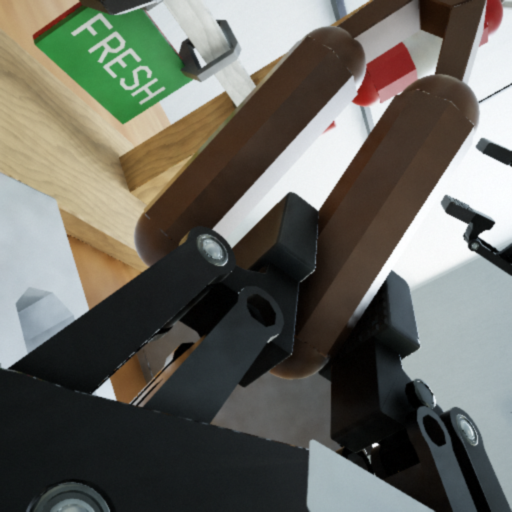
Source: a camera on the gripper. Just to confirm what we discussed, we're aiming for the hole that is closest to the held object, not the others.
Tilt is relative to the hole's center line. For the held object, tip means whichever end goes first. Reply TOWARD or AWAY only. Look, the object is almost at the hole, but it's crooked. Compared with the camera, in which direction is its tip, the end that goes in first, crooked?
TOWARD

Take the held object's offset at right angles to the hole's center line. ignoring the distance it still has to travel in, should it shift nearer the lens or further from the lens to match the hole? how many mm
nearer the lens, 5 mm

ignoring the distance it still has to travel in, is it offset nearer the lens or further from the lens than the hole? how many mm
further from the lens, 5 mm

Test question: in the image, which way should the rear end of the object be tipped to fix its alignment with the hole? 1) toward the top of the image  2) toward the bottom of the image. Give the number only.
2

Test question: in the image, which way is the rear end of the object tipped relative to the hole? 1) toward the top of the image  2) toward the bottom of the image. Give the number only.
1

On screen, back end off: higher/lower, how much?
Higher, 24°

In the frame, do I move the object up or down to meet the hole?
down

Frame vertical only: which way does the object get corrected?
Toward the bottom

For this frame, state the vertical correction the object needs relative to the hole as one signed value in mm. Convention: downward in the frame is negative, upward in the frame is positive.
-3 mm
